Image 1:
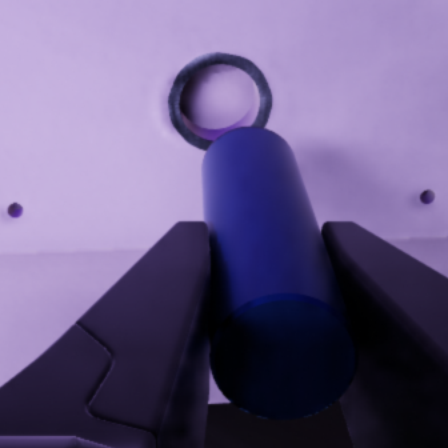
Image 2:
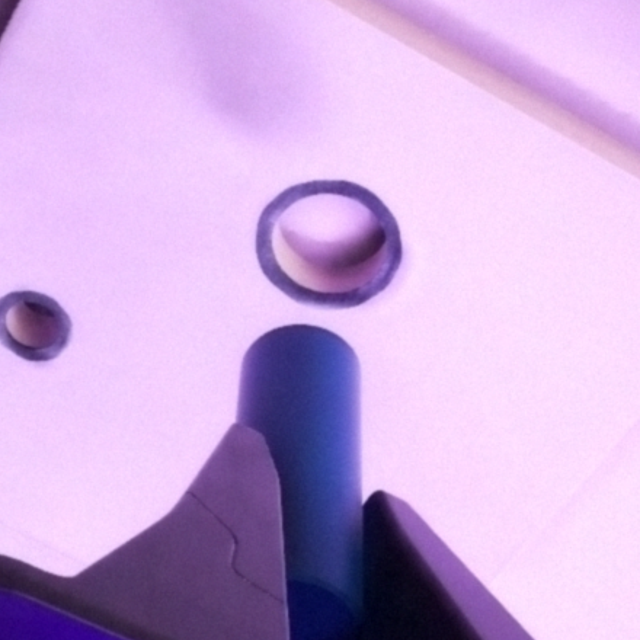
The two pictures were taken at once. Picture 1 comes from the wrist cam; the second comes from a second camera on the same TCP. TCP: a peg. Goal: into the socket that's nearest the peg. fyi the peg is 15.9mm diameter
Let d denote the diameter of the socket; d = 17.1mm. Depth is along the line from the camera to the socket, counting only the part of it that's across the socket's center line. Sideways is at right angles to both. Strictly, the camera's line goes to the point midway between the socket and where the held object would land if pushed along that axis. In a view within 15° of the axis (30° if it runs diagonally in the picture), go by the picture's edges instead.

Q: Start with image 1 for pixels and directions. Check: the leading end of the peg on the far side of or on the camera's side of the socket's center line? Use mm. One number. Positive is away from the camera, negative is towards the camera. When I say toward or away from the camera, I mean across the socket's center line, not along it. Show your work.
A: Image 1: leading end at (248, 169), socket at (219, 103)
Image 2: leading end at (300, 373), socket at (329, 245)
Let g be the gap along the axis, d the offset away from image 1's camera, and s the offset to the right in image 1
s ≈ 0.6 mm
In image 1 it looks 11.9 mm out along the axis: 0.33 g + 0.94 d - 0.01 s = 11.9
In image 2 it looks 17.0 mm out along the axis: 0.49 g - 0.87 d - 0.01 s = 17.0
Solving: g = 35.2 mm, d = 0.3 mm
Answer: 0.3
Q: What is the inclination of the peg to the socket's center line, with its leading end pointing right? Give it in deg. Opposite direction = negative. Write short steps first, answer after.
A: Leading end at (248, 169)
30 mm back along its center line: (266, 264)
If it were straight, that would be at (284, 259)
The difference has a component of 18.5 px left
At about 7.71 px/mm, that's 18.5 / 7.71 = 2.4 mm
Its back end leans asin(2.4 / 30) = 5° that way, so its leading end points right
Answer: 5
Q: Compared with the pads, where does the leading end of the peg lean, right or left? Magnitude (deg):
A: 0°
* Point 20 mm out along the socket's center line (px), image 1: (232, 137)
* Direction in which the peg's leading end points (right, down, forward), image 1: [0.02, -0.28, 0.96]
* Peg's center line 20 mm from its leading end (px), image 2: (296, 465)
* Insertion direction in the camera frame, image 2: [0.14, -0.54, 0.83]
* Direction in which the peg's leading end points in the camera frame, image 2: [0.06, -0.56, 0.83]
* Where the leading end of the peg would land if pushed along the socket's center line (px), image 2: (325, 242)
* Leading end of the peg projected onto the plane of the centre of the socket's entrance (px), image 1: (223, 104)
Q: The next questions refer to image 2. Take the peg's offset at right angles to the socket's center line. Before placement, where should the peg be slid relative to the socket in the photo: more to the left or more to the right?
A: It should be slid more to the right.
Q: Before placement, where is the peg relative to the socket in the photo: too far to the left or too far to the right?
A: It's too far to the left.
